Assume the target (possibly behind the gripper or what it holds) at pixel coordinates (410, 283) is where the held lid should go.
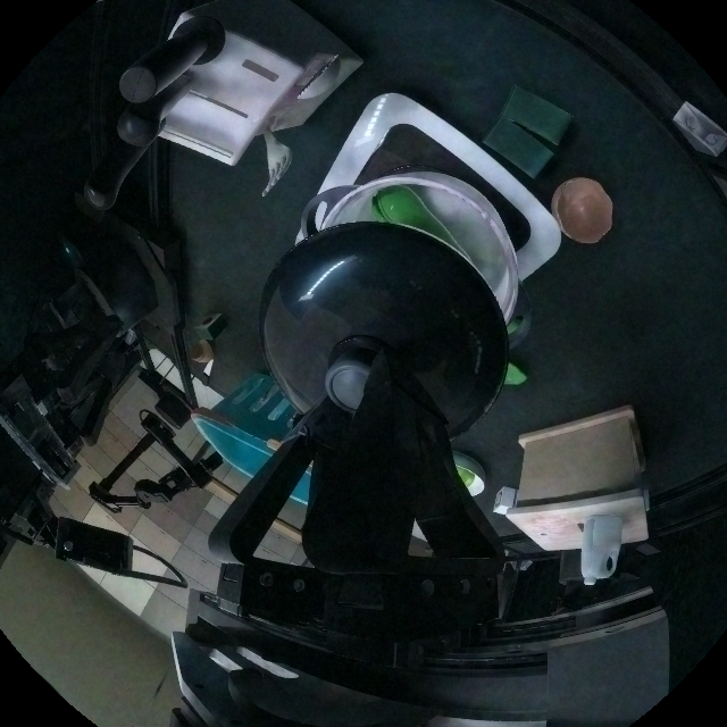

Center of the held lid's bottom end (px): x=375, y=352
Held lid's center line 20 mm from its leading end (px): x=362, y=377
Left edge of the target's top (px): x=317, y=236
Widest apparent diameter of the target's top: 210 px
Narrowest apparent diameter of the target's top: 175 px
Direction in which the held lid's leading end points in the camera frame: [0.29, -0.52, 0.80]
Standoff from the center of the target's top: 47.9 mm
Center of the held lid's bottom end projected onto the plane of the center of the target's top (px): x=405, y=296
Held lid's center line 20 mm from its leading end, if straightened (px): x=357, y=384

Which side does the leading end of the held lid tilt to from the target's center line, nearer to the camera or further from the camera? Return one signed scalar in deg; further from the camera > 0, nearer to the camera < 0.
15

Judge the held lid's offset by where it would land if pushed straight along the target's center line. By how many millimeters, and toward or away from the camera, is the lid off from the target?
9.1 mm away from the camera.
